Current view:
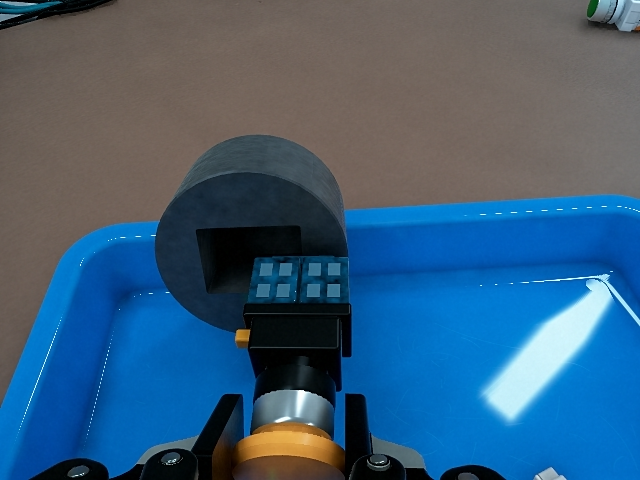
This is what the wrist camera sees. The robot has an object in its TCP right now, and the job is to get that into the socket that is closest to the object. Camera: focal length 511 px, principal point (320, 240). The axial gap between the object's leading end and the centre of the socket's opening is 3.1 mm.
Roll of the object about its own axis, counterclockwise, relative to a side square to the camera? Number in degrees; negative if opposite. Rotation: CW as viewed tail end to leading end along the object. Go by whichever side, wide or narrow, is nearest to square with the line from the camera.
7

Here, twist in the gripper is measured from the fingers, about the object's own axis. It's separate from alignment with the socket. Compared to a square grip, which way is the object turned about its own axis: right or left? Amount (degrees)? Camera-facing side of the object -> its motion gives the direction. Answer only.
Left, 1°

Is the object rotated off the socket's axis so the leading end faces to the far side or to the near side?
Near side

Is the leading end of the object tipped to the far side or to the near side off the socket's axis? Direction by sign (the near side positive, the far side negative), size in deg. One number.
17
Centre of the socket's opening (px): (251, 260)
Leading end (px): (304, 269)
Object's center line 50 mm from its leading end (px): (295, 387)
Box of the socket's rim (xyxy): [195, 225, 304, 293]
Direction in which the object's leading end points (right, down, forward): [0.04, -0.72, 0.69]
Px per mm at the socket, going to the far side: 2.2
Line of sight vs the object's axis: 49°
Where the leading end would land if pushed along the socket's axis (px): (304, 264)
